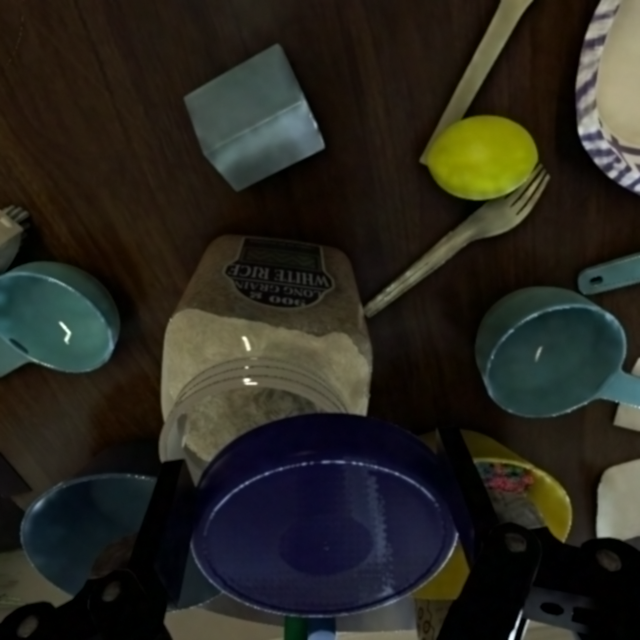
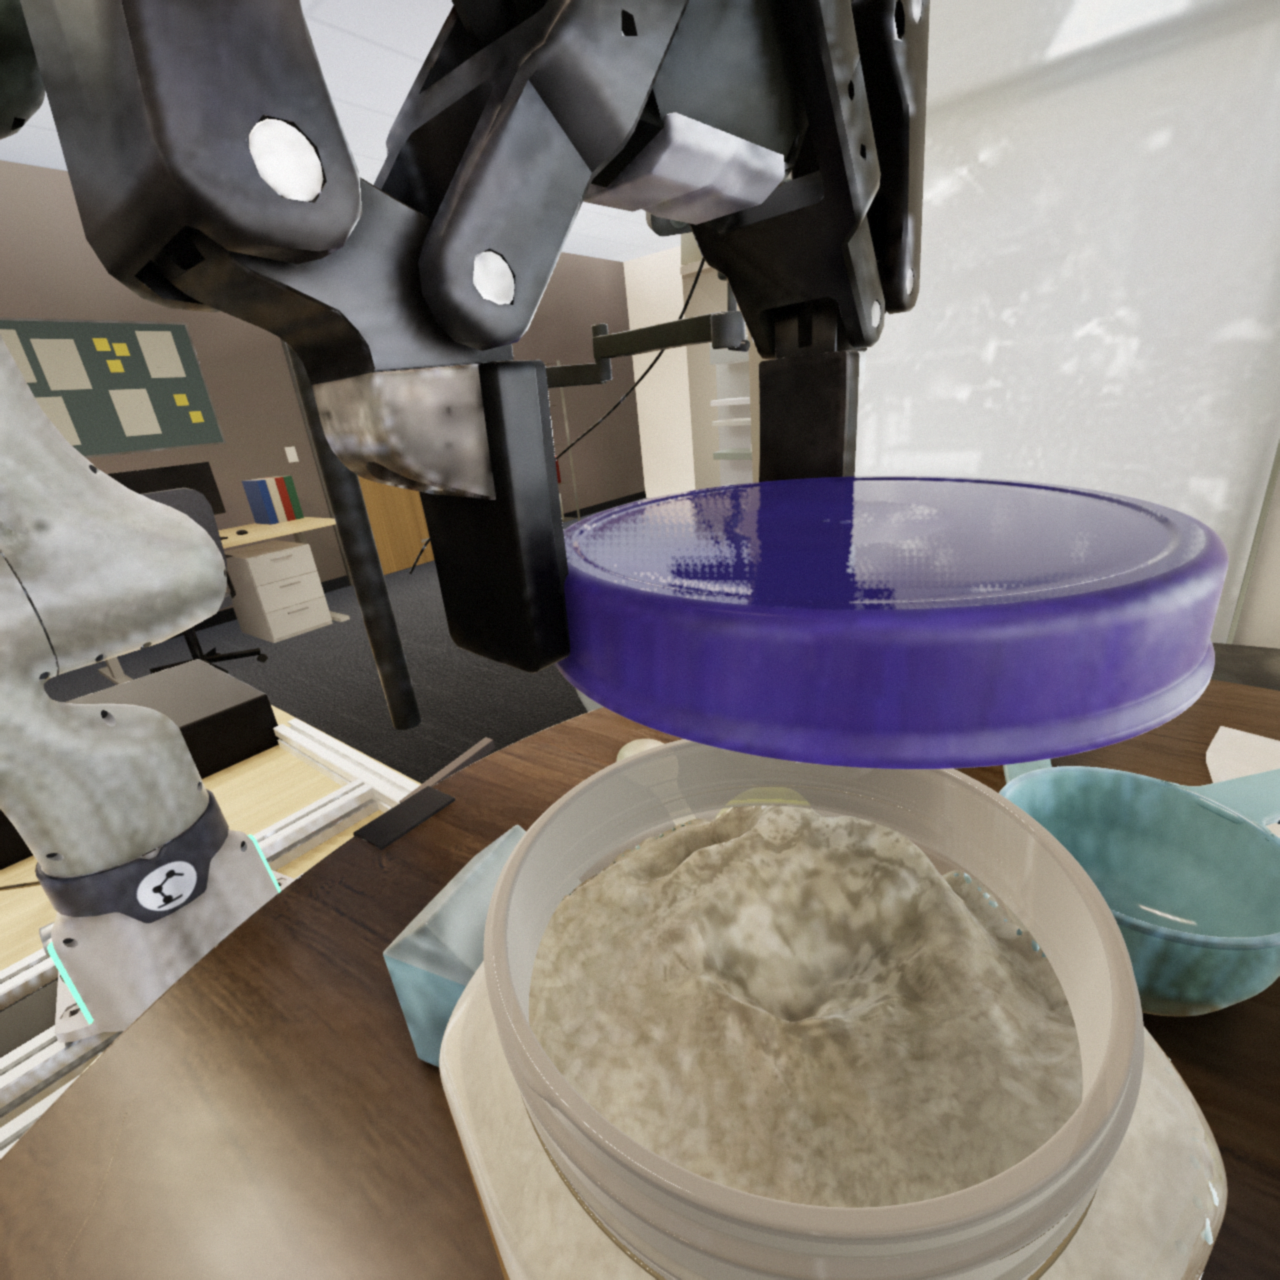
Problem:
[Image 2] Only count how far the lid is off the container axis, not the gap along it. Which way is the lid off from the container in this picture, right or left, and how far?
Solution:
Right, 8.1 mm
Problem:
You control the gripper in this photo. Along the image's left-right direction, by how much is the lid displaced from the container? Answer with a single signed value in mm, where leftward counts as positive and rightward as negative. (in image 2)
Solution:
-8.1 mm
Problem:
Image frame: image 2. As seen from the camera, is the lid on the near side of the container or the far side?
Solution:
far
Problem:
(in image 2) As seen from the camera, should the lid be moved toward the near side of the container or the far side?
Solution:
near
